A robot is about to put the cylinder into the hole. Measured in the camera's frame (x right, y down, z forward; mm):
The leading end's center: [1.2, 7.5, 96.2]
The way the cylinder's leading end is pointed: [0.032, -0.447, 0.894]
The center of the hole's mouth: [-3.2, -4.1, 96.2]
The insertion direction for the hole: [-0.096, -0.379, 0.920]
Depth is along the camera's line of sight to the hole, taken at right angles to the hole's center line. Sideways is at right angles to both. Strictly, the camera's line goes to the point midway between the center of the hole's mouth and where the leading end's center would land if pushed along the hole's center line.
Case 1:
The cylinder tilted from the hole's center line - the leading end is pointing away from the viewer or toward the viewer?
Toward
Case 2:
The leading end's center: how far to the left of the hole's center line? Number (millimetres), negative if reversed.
-1.8
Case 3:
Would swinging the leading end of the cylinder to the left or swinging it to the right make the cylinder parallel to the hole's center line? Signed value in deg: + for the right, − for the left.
-8
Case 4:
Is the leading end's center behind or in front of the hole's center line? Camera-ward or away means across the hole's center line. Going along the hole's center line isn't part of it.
Behind
